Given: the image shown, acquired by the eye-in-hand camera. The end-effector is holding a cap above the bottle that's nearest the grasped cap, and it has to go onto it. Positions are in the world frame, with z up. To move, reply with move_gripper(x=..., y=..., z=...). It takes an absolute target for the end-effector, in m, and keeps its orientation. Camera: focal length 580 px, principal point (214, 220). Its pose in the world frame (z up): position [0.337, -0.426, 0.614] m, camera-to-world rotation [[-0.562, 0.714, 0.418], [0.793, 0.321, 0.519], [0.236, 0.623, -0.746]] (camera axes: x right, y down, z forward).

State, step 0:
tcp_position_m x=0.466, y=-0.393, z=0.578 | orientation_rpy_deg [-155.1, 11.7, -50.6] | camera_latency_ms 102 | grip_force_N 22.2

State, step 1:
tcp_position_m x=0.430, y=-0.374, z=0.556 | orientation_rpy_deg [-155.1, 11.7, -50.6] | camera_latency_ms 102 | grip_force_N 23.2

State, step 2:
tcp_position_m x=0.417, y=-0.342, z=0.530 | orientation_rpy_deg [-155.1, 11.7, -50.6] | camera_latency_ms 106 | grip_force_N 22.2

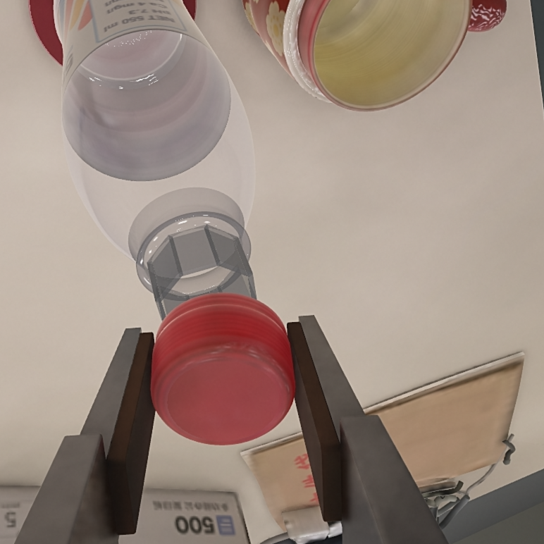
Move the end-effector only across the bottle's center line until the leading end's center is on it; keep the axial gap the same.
move_gripper(x=0.415, y=-0.344, z=0.530)
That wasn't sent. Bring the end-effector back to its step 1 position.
move_gripper(x=0.430, y=-0.374, z=0.556)
